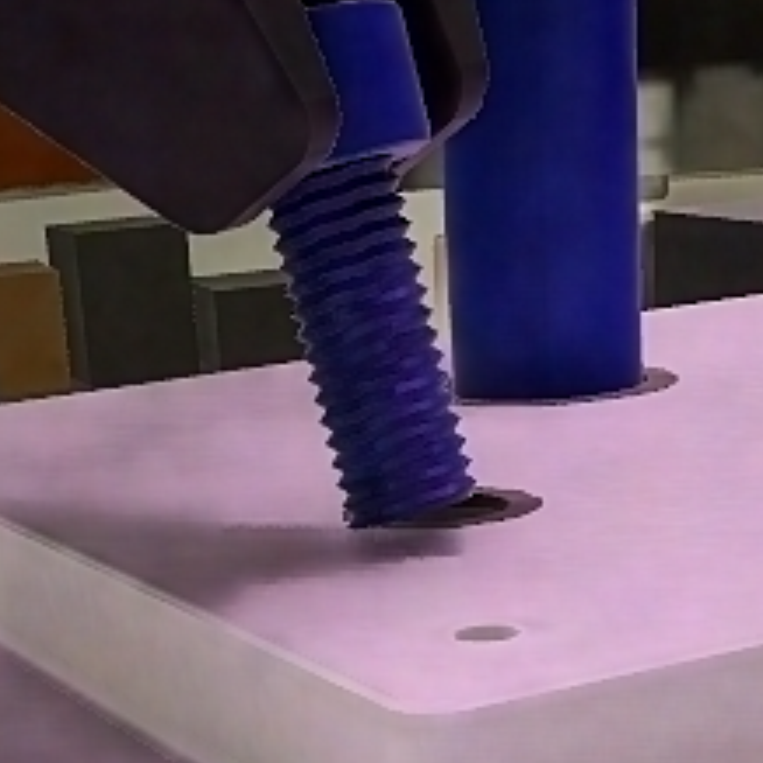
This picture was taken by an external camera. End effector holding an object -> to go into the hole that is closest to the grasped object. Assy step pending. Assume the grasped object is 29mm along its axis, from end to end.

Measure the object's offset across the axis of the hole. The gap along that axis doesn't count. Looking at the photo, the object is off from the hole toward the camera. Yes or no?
Yes

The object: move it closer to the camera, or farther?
Farther

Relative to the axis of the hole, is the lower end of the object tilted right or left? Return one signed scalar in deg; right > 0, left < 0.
+11

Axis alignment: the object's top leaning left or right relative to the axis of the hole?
left

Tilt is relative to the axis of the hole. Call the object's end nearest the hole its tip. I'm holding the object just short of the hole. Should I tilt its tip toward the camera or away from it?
Away from the camera.

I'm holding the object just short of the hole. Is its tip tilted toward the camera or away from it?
Toward the camera.

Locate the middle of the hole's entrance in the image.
(442, 507)

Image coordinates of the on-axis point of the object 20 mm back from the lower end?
(330, 179)

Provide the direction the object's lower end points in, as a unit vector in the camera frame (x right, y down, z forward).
[0.26, 0.94, 0.22]

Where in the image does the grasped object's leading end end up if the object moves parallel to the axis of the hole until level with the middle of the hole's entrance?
(415, 541)
